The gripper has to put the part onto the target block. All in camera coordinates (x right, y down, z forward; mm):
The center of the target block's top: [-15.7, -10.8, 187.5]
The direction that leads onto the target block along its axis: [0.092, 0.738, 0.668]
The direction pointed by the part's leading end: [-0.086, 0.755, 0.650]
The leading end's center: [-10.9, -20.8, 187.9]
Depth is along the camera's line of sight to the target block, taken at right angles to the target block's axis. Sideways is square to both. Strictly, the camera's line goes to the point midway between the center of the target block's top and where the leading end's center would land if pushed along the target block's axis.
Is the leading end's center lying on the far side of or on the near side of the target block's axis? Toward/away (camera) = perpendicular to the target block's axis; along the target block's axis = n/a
far side
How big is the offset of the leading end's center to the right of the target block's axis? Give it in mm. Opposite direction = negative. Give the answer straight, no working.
6
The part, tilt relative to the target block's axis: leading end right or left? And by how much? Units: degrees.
10° left
